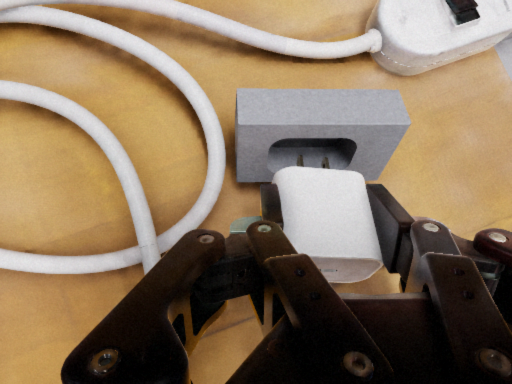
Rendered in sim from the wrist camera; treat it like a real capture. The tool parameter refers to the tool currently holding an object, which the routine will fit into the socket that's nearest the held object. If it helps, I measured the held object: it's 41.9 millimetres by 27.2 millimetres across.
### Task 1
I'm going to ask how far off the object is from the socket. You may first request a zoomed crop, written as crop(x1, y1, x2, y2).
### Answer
crop(160, 110, 400, 350)
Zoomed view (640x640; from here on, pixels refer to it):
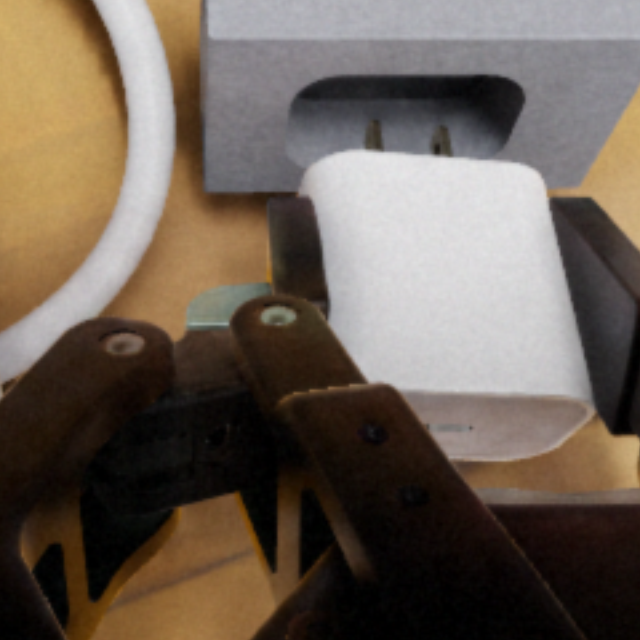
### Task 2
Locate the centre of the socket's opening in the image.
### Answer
[402, 125]
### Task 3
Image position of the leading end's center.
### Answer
[404, 129]
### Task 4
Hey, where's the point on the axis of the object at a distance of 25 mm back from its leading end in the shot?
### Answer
[420, 244]
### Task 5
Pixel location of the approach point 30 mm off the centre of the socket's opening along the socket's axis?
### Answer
[427, 267]
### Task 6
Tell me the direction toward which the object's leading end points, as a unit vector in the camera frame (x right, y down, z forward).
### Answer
[-0.02, -0.83, 0.55]
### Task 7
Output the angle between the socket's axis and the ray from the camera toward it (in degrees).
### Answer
53.0°
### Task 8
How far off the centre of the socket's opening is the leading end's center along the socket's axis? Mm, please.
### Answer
0.4 mm
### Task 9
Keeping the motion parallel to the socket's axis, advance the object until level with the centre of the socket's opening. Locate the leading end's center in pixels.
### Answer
[404, 127]
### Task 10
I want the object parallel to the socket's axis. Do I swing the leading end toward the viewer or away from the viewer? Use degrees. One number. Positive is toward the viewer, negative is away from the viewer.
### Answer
+1.4
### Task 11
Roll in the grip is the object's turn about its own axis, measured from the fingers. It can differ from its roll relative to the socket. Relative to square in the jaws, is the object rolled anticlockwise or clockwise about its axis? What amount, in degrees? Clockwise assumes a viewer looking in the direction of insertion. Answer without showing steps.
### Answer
Clockwise, 8.2°
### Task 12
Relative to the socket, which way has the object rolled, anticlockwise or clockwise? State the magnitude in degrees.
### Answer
Clockwise, 5.7°
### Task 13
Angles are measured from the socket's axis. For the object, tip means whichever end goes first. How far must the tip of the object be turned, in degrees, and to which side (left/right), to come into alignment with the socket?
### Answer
1.7 degrees, left
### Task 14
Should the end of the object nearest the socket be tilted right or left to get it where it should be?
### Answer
left
